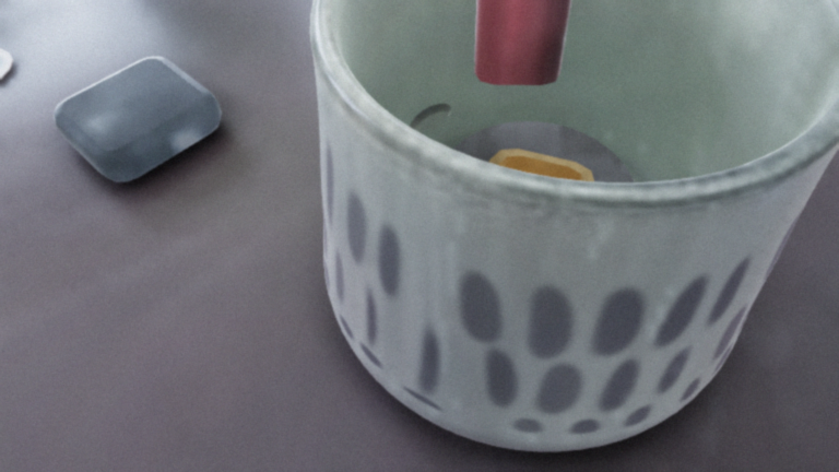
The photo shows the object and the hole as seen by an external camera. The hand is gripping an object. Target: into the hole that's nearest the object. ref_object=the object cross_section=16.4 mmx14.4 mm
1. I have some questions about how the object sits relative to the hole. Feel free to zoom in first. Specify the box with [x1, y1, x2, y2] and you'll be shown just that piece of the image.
[400, 0, 700, 300]
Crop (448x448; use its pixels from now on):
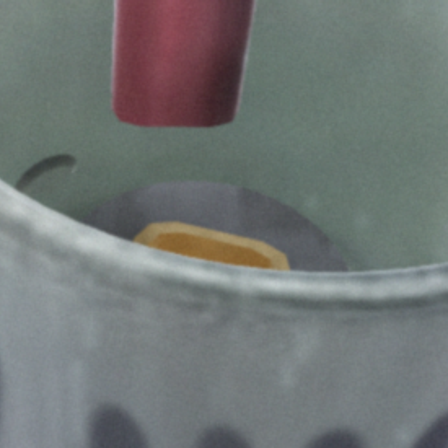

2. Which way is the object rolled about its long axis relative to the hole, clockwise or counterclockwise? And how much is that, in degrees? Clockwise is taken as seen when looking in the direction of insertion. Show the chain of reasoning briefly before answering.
Across its lower end, its midline runs from x=111, y=92 to x=236, y=93
Matched to the hole, that would run from x=114, y=82 to x=235, y=103
So it's rolled about 16° counterclockwise
So: counterclockwise, 16°

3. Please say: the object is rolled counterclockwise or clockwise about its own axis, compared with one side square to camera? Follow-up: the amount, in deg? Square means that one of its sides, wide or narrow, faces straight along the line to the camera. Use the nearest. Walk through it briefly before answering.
Across its lower end, its midline runs from x=111, y=92 to x=236, y=93
Square to the camera, that would run from x=111, y=88 to x=236, y=96
So it's rolled about 5° counterclockwise
So: counterclockwise, 5°

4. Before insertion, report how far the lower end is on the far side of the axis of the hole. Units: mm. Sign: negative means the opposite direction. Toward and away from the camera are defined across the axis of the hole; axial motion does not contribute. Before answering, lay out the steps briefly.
Lower end at x=173, y=92, hole at x=203, y=280
Gap along the axis ≈ 24.6 mm
Pushed straight in, it lands at x=157, y=226
Its miss has a component of 47.4 px away from the camera
Scale that way ≈ 4.84 px/mm
Offset = 47.4 / 4.84 = 9.8 mm
So: 9.8
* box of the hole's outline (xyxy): [132, 232, 273, 333]
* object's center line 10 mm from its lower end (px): x=180, y=24
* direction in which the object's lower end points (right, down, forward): [0.03, 0.63, 0.77]
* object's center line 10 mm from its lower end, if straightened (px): x=182, y=25
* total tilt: 2°
